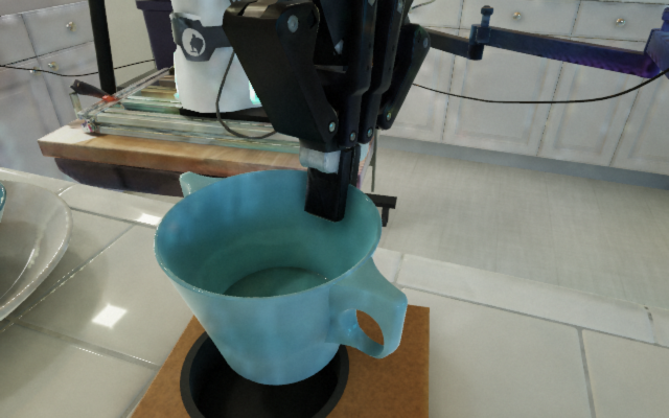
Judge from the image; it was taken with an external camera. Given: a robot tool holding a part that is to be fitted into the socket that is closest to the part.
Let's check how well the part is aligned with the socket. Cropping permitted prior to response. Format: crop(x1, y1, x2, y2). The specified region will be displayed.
crop(120, 138, 400, 418)
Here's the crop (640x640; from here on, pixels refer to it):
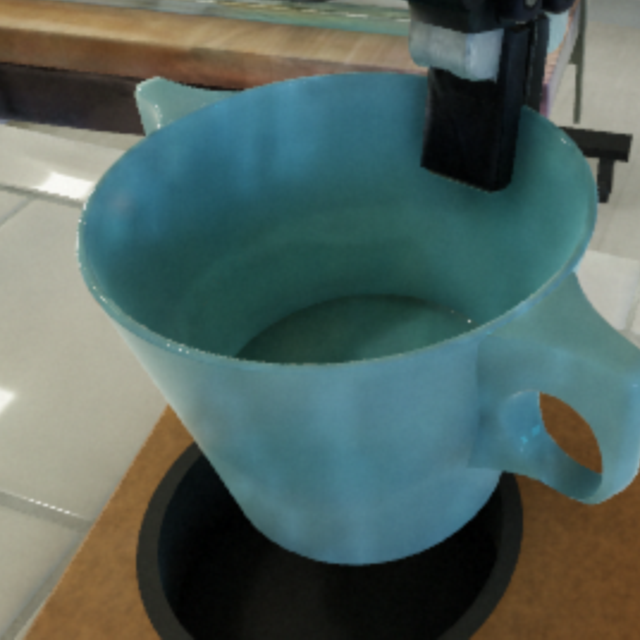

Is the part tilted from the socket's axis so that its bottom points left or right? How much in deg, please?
1 degree right

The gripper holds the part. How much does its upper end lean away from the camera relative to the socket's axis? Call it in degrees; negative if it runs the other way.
0

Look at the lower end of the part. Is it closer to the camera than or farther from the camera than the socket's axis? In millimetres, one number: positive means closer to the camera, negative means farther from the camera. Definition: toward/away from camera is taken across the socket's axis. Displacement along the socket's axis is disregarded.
-15.1

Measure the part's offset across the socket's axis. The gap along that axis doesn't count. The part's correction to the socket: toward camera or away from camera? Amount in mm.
Toward camera, 15.1 mm.

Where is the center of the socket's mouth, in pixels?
[333, 516]

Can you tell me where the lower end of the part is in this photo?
[370, 451]

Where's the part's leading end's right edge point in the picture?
[500, 431]

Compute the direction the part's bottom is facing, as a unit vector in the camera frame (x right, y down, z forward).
[0.01, 0.84, 0.54]

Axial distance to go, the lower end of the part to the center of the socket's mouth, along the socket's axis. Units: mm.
1.2 mm

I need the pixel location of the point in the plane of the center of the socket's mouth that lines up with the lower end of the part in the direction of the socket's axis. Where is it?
[371, 455]
